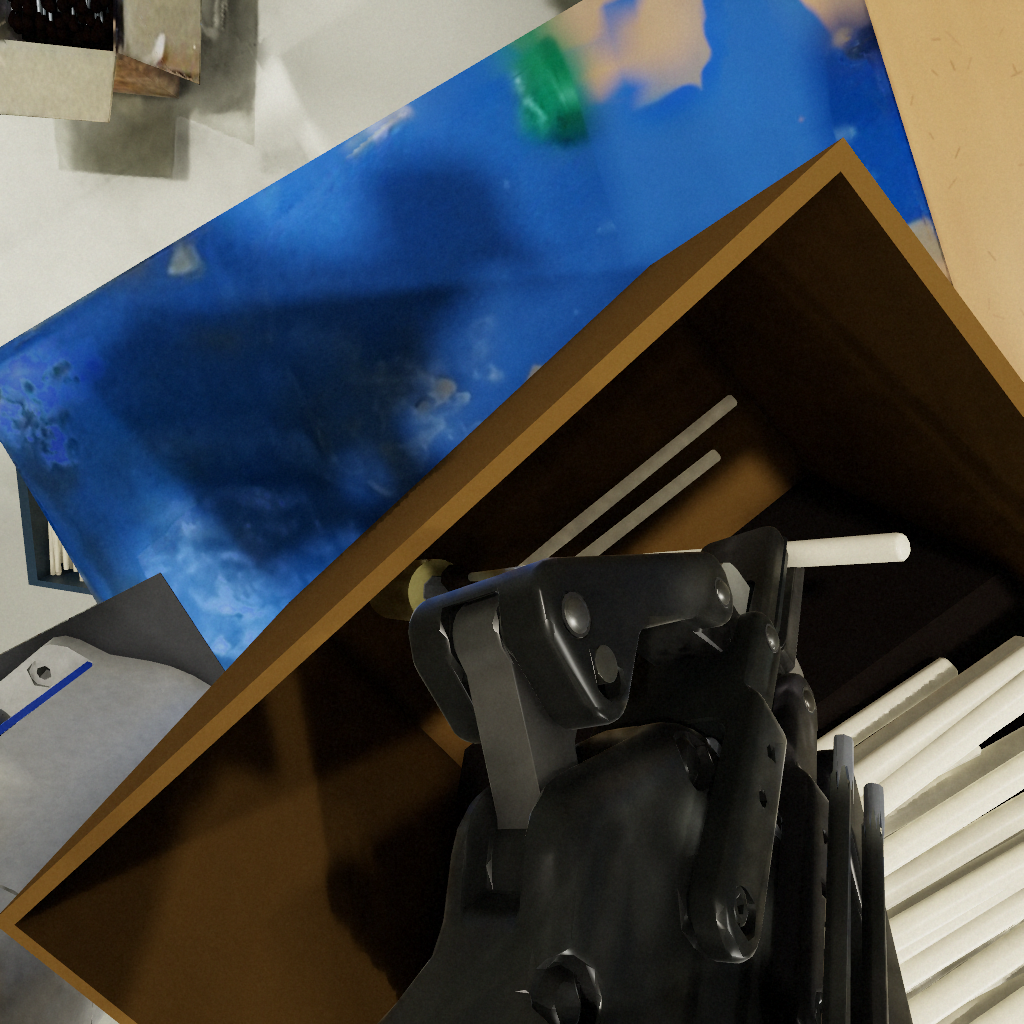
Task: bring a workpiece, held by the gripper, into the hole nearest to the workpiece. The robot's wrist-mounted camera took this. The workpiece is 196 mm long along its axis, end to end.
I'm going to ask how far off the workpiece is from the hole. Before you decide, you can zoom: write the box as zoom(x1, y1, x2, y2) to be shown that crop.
zoom(400, 520, 500, 620)
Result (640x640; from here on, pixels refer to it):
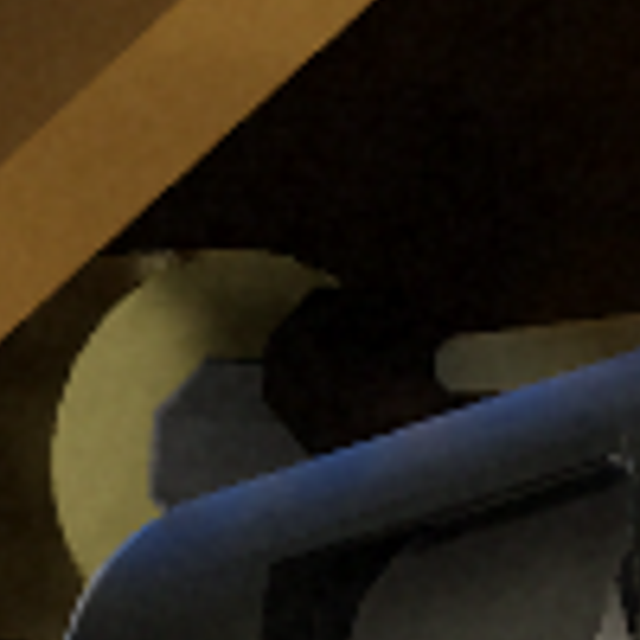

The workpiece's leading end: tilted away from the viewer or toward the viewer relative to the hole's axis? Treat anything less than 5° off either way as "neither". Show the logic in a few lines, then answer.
If it were straight, the workpiece would be seen about 27° from end-on
It's seen about 30° from end-on
Its back end leans 30 - 27 = 3° away from the viewer, so its leading end points toward the viewer
Answer: neither

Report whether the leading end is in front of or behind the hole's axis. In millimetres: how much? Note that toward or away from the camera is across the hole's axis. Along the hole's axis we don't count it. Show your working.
Leading end at x=306, y=375, hole at x=241, y=457
Gap along the axis ≈ 2.1 mm
Pushed straight in, it lands at x=292, y=375
Its miss has a component of 48.5 px away from the viewer
Scale that way ≈ 12.95 px/mm
Offset = 48.5 / 12.95 = 3.7 mm
Answer: 3.7 mm behind

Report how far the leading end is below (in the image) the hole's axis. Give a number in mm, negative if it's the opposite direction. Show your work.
Leading end at x=306, y=375, hole at x=241, y=457
Gap along the axis ≈ 2.1 mm
Pushed straight in, it lands at x=292, y=375
Its miss has a component of 82.5 px toward the top of the picture
Scale that way ≈ 14.45 px/mm
Offset = 82.5 / 14.45 = 5.7 mm
Answer: -5.7
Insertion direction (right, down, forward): [-0.53, 0.08, 0.84]
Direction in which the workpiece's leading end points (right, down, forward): [-0.58, 0.11, 0.81]
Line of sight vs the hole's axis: 26°
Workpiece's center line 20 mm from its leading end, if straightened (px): x=443, y=375
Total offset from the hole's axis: 6.8 mm
